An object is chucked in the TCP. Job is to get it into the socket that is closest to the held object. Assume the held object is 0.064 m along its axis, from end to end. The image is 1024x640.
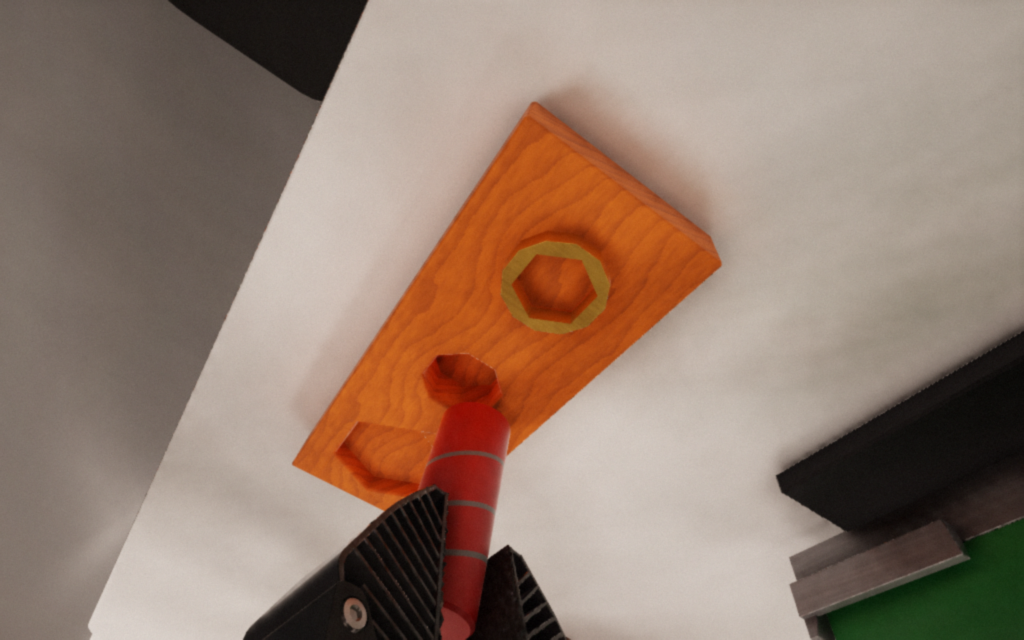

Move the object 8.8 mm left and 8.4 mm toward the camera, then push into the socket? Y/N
Yes. It's already straight, so go ahead.
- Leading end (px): x=476, y=425
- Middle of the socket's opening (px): x=461, y=385
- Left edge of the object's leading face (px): x=442, y=415
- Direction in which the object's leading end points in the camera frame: [0.13, -0.58, 0.81]

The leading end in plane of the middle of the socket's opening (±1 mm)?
No
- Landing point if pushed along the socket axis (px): x=480, y=408
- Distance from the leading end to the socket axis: 12.2 mm
